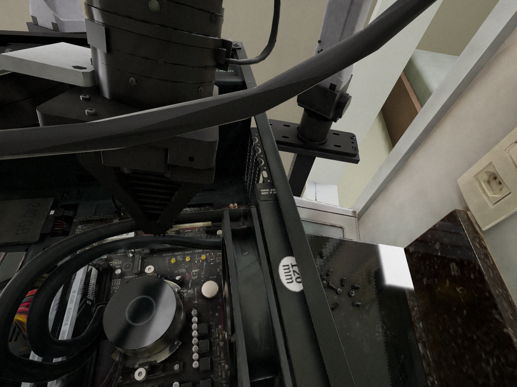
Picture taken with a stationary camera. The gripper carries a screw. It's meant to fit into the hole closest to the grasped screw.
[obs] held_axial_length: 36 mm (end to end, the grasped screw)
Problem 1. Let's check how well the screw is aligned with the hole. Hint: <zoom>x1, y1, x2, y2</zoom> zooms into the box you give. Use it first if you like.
<zoom>150, 180, 250, 280</zoom>
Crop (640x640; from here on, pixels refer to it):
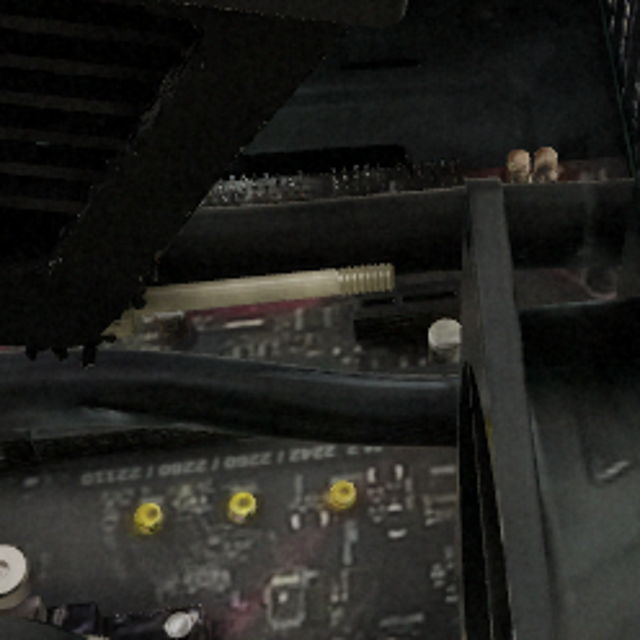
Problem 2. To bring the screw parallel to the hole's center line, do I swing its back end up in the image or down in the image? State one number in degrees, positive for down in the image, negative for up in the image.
0
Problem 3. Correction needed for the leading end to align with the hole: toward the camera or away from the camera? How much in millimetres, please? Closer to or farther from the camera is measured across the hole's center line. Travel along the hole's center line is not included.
Hard to tell from this view: somewhere between 26.0 mm toward and 3.0 mm toward. I'd look again from closer, or from another side.
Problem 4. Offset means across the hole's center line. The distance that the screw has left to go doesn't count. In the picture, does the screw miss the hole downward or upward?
It misses downward in the picture.
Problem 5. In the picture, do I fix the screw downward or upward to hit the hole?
Fix it upward in the picture.
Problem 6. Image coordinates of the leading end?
(393, 276)
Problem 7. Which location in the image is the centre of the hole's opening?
(468, 244)
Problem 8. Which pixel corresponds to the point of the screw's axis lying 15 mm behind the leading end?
(267, 289)
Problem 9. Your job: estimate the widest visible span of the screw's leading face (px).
28
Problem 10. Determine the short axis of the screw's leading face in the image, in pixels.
0
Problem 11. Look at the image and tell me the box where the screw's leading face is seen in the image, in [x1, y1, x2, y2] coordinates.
[392, 262, 395, 290]
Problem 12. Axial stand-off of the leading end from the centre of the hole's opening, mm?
8.9 mm
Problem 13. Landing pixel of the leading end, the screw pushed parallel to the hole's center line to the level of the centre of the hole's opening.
(467, 269)
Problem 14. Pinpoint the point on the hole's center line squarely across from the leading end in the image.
(392, 251)
